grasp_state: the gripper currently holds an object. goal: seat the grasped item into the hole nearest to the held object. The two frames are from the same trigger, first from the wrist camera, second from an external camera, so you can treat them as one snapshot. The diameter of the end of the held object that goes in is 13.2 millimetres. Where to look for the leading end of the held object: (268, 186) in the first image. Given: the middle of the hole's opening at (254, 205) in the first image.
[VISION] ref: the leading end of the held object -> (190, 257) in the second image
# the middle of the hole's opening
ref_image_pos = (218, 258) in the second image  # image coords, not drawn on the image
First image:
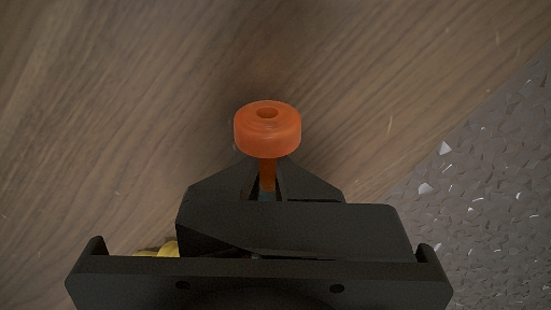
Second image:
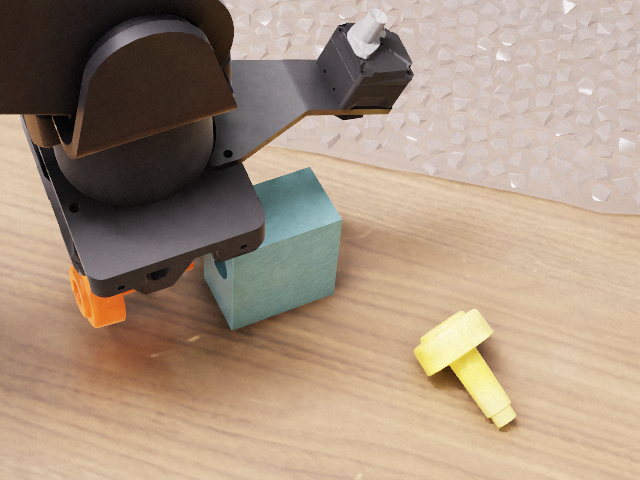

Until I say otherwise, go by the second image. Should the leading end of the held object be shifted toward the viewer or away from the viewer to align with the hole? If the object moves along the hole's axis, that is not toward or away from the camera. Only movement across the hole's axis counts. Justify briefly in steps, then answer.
The second image: leading end at (190, 257), hole at (218, 258)
The first image: leading end at (268, 186), hole at (254, 205)
Let g be the gap along the axis, d the offset away from the second image's camera, and s the offset downward in the second image
s ≈ -4.2 mm
In the second image it looks 11.1 mm out along the axis: 0.97 g + 0.23 d = 11.1
In the first image it looks 8.9 mm across the axis (right is positive): 0.58 d - 0.82 s = 8.9
Solving: g = 9.2 mm, d = 9.4 mm
So: toward
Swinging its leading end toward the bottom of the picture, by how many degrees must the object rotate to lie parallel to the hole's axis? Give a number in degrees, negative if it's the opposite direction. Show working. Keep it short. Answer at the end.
Leading end at (190, 257)
50 mm back along its center line: (77, 292)
If it were straight, that would be at (78, 296)
The difference has a component of 3.6 px toward the top of the picture
At about 2.42 px/mm, that's 3.6 / 2.42 = 1.5 mm
Its back end leans asin(1.5 / 50) = 2° that way, so its leading end points toward the bottom of the picture
So: -2
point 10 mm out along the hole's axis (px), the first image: (253, 193)
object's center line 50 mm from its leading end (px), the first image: (267, 112)
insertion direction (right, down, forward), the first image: [0.02, 0.79, 0.61]
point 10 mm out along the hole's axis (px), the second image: (196, 266)
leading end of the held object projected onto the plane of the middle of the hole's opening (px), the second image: (210, 251)
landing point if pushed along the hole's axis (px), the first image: (268, 197)
